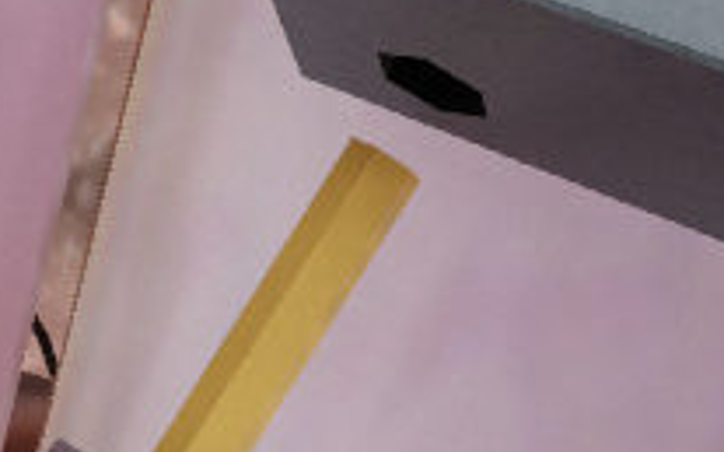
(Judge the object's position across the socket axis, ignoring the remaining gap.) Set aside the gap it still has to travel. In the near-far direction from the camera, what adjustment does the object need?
Move it nearer the camera.
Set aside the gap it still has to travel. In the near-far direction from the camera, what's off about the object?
It's too far from the camera.
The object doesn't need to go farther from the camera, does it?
No, it doesn't.
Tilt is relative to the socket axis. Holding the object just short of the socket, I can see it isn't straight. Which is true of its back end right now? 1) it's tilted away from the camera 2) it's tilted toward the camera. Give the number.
1
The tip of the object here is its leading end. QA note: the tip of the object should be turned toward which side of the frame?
Left
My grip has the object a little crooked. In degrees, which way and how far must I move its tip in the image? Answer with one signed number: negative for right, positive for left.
4.7°
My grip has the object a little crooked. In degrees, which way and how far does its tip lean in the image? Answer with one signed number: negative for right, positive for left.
-4.7°
